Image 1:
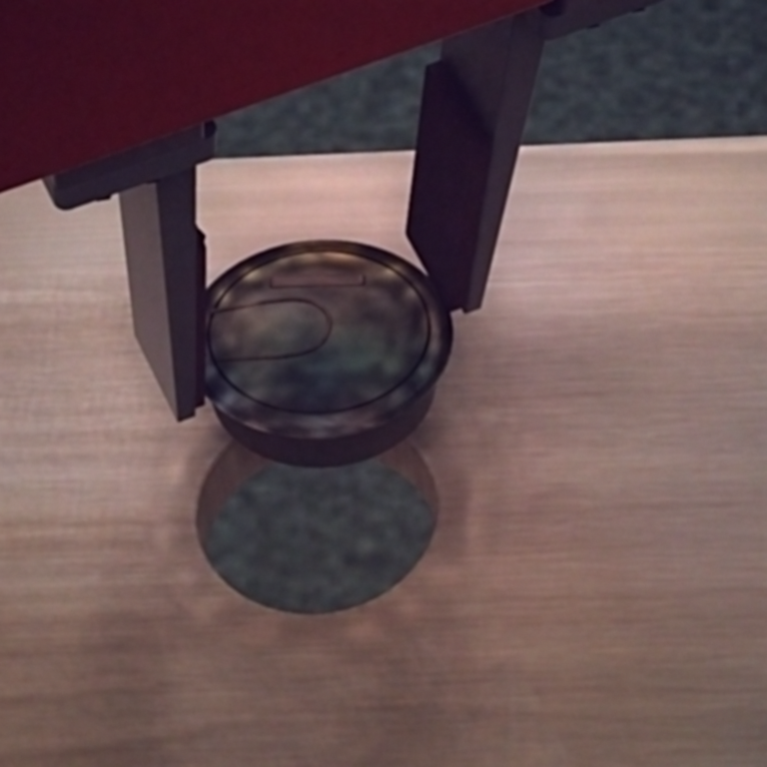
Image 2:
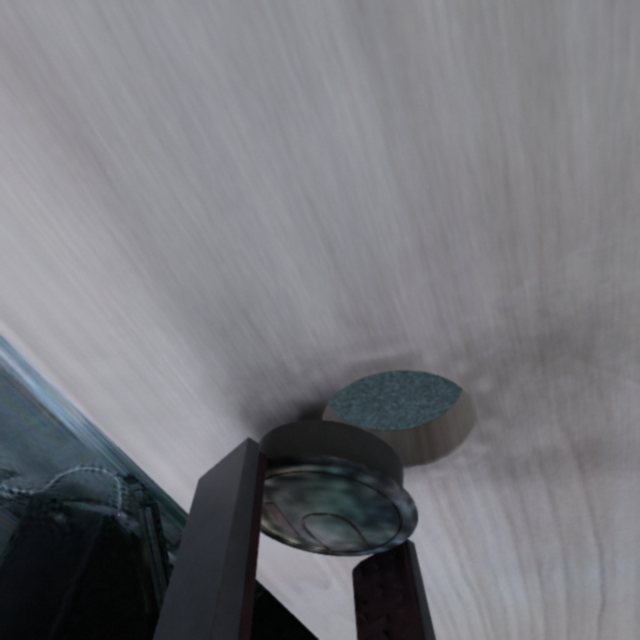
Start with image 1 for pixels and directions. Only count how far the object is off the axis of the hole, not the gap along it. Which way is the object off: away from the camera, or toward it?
away
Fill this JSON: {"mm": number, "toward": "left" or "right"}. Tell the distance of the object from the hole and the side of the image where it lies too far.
{"mm": 4.7, "toward": "right"}
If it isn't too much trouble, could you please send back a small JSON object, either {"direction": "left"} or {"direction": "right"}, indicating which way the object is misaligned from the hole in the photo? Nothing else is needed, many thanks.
{"direction": "right"}
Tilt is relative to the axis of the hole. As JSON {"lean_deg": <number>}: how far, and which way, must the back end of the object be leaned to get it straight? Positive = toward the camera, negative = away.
{"lean_deg": 7}
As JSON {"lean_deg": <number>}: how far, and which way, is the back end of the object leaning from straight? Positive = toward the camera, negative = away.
{"lean_deg": -7}
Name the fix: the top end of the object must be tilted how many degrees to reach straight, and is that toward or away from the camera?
7 degrees toward the camera
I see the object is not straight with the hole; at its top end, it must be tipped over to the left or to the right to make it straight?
It must be tipped to the left.
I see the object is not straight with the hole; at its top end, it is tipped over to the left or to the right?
It is tipped to the right.
